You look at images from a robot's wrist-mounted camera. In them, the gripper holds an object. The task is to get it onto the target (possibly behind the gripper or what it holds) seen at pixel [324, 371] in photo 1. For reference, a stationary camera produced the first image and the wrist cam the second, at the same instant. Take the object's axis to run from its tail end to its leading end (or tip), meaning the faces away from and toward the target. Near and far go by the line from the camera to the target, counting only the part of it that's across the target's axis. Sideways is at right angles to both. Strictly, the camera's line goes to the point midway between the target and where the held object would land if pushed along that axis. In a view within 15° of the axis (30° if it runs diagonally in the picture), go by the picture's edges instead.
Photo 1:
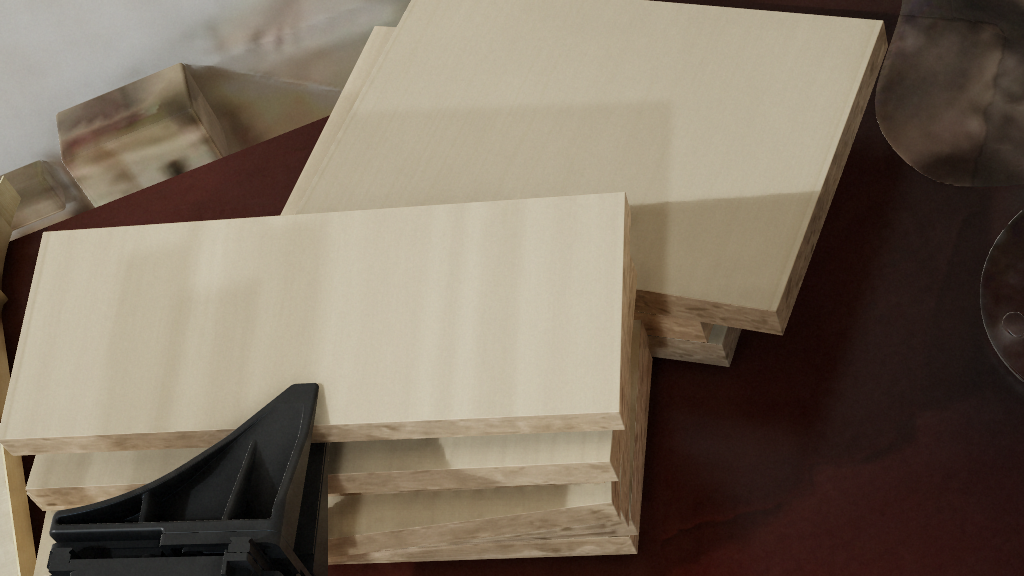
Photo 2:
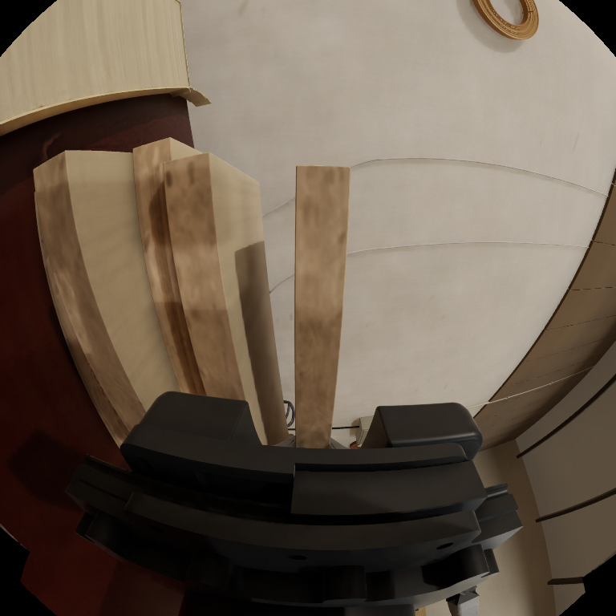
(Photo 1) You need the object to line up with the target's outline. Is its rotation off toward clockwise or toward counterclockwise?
It's off toward counterclockwise.
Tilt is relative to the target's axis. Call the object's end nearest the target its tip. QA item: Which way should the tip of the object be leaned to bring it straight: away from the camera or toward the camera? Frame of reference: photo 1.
The tip should be leaned 7° toward the camera.
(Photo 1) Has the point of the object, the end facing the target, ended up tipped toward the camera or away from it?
Away from it
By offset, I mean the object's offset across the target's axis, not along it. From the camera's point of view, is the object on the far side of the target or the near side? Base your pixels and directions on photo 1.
The far side
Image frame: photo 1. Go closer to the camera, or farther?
Closer.
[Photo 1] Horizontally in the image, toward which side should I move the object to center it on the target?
The left.
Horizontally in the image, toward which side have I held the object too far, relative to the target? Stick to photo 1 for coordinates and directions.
The right.
